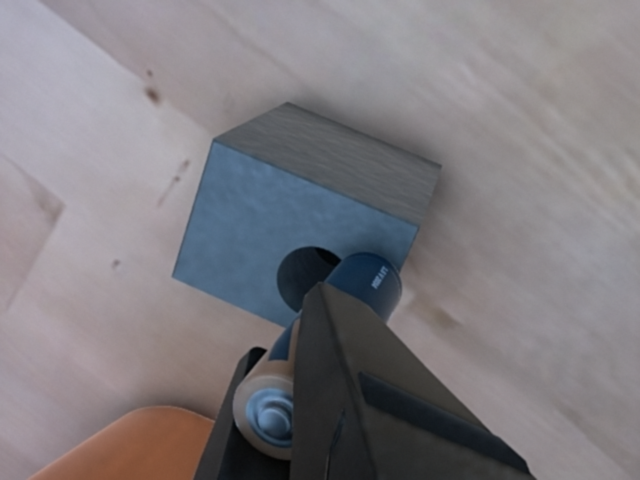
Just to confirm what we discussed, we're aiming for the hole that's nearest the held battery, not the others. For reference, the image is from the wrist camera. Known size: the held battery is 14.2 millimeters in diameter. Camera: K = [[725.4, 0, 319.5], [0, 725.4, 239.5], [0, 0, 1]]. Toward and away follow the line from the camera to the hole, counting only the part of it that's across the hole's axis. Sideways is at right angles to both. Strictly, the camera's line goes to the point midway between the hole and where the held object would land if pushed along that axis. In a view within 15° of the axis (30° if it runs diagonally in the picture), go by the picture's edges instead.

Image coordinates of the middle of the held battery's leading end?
(368, 283)

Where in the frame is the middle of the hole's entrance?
(313, 283)

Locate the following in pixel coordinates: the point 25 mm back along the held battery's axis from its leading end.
(330, 340)

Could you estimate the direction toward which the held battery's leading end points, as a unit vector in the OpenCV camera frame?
[0.32, -0.33, 0.89]

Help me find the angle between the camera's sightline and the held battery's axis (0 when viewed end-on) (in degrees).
27.7

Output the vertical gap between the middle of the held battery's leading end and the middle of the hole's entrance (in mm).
1.3

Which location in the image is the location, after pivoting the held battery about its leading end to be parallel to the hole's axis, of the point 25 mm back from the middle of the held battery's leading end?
(342, 338)

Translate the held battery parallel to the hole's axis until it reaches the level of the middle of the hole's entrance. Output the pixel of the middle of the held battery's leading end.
(369, 281)

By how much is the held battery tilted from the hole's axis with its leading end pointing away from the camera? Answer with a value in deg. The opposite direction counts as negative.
-3.8

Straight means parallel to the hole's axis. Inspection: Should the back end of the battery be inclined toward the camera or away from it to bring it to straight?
The back end should be inclined 3.8° toward the camera.

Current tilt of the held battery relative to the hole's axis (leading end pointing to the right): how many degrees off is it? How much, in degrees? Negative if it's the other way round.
3.8

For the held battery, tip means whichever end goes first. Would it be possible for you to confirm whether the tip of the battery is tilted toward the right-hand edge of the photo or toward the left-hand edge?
It is tilted toward the right-hand edge.

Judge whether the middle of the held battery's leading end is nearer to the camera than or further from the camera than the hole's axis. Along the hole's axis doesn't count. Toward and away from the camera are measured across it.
Nearer
